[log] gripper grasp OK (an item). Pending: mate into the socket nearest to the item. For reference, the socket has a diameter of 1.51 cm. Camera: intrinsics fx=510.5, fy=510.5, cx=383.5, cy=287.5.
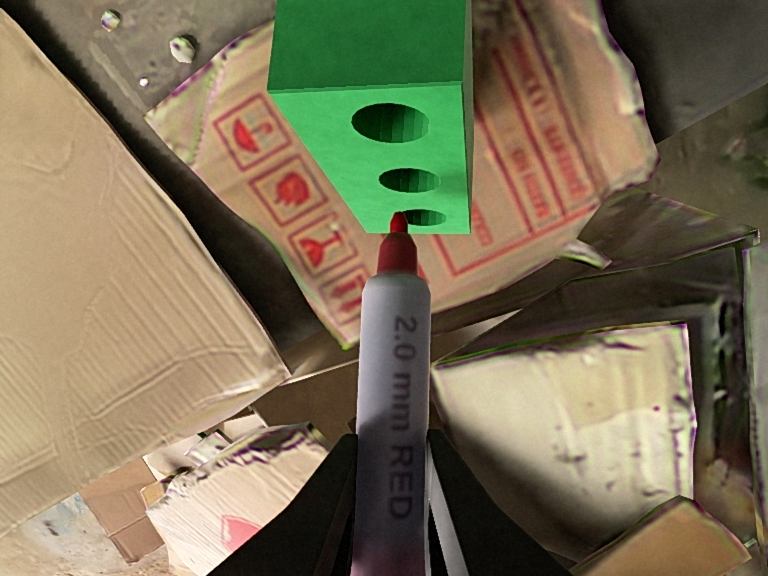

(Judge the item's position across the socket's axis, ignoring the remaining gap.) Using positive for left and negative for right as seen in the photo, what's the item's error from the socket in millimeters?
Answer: +2.0 mm

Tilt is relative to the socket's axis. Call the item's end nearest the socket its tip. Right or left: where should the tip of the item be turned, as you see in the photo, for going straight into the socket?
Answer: right

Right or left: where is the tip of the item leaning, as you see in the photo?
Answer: left

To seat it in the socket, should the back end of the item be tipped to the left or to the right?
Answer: left
